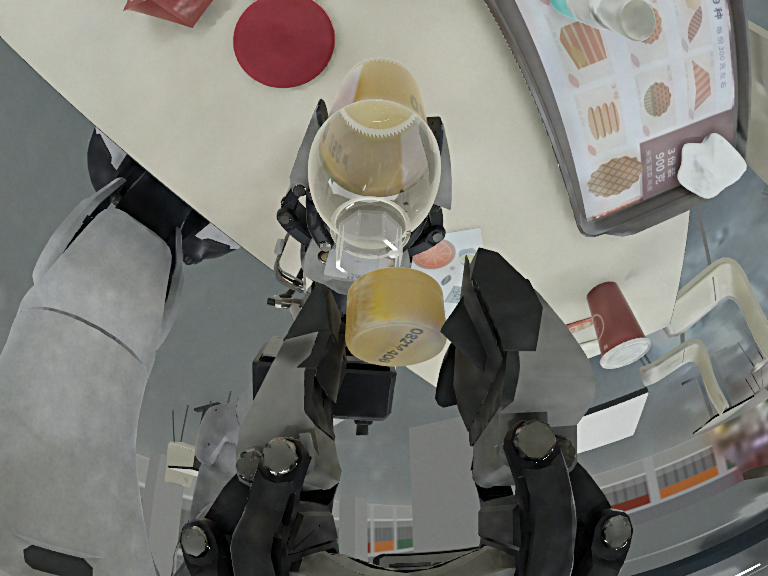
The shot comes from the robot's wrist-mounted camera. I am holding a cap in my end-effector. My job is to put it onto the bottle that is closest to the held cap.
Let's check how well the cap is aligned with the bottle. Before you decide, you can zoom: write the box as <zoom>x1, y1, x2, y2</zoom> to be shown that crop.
<zoom>280, 200, 490, 410</zoom>
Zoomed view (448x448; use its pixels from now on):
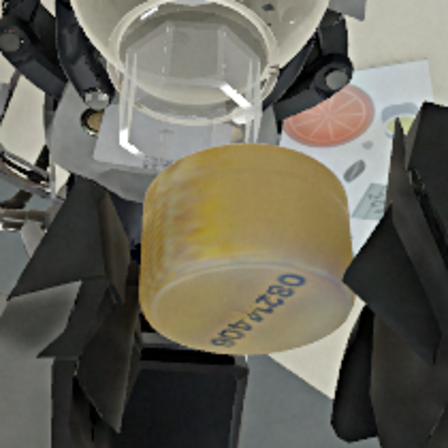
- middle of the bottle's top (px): (188, 130)
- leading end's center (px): (245, 207)
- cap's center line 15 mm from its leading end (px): (247, 300)
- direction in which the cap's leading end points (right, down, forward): [0.00, -0.79, 0.61]
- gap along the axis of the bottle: 1.69 cm
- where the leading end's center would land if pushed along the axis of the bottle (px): (243, 122)
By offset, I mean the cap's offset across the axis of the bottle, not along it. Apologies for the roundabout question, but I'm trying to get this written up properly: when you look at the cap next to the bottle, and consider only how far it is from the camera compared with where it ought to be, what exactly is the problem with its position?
It's too close to the camera
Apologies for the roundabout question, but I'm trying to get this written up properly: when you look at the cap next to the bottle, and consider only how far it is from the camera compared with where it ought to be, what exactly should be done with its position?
Move it farther from the camera
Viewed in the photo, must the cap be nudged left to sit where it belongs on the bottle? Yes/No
Yes
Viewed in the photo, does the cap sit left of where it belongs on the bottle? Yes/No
No
